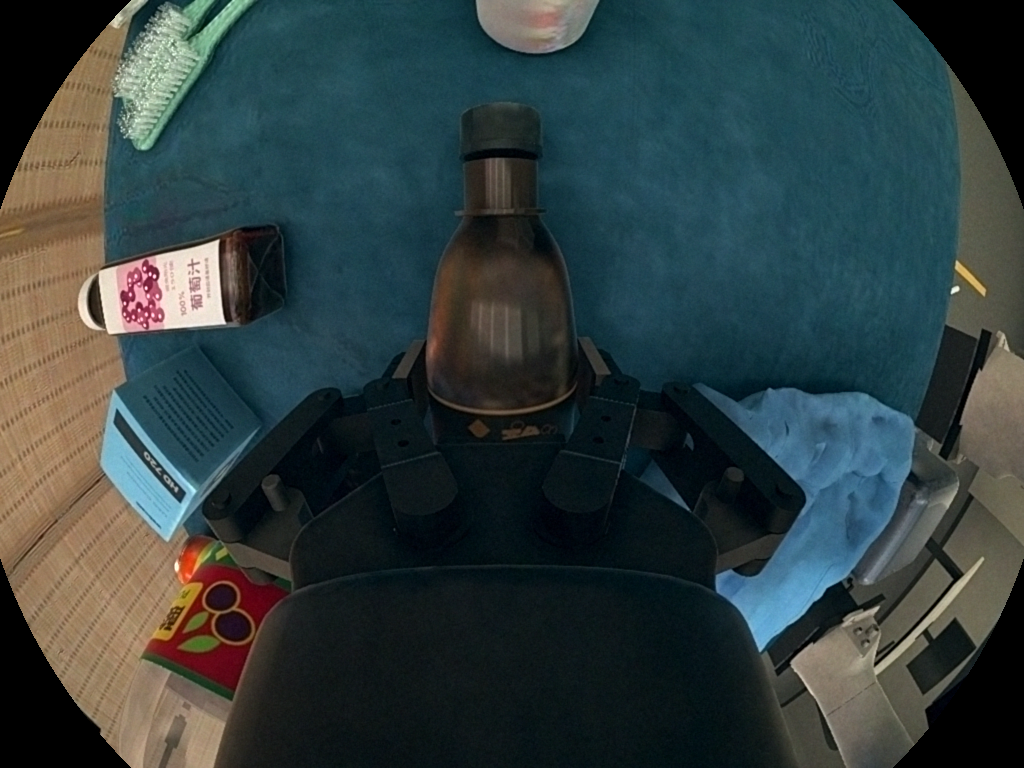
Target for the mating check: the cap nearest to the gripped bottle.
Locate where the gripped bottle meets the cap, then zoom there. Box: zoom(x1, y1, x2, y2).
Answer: zoom(320, 10, 700, 390)
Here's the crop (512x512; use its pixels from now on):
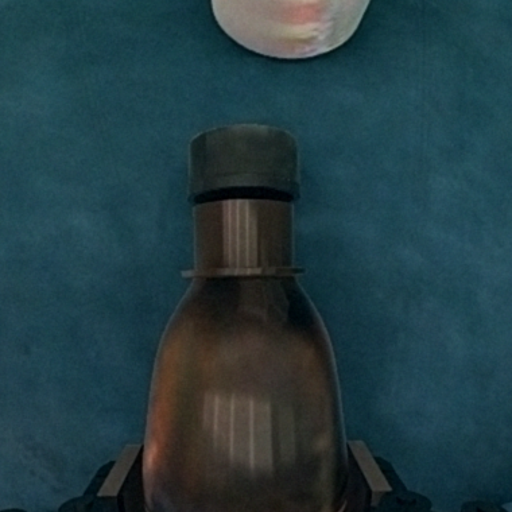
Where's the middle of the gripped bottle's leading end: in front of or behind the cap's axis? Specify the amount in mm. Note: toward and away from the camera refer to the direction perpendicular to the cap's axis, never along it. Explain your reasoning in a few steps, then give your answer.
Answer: Leading end at [243, 205], cap at [243, 198]
Gap along the axis ≈ 4.9 mm
Pushed straight in, it lands at [243, 188]
Its miss has a component of 10.0 px toward the viewer
Scale that way ≈ 0.77 px/mm
Offset = 10.0 / 0.77 = 13.0 mm
=> 13.0 mm in front
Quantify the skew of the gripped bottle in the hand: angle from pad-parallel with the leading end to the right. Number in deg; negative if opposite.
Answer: 0
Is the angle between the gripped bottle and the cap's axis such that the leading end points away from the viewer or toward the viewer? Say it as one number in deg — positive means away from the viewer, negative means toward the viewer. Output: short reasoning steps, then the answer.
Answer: If it were straight, the gripped bottle would be seen about 79° from end-on
It's seen about 82° from end-on
Its rear end leans 82 - 79 = 3° away from the viewer, so its leading end points toward the viewer
=> -3
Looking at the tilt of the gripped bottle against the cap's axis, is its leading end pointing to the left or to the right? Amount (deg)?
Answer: 0°
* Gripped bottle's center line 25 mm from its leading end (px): [244, 299]
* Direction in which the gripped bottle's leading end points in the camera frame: [-0.01, -0.90, -0.44]
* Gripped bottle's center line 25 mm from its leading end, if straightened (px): [244, 300]
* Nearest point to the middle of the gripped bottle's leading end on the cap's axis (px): [244, 214]
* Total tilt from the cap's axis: 3°
